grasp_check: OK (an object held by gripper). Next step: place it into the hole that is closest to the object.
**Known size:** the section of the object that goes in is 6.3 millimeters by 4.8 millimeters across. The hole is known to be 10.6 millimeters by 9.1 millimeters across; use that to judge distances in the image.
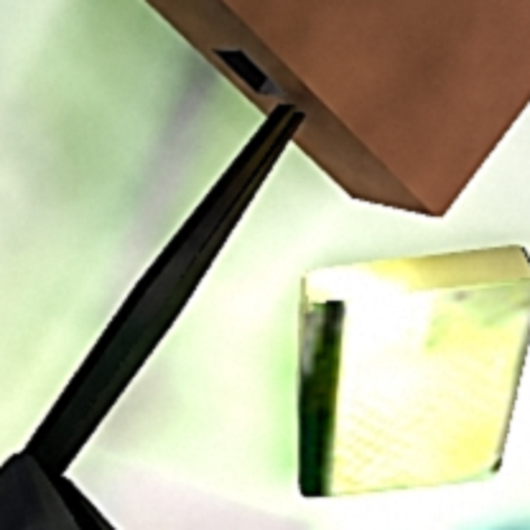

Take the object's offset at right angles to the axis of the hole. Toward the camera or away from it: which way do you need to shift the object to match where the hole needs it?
Away
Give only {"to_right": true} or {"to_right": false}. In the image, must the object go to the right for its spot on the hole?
{"to_right": false}
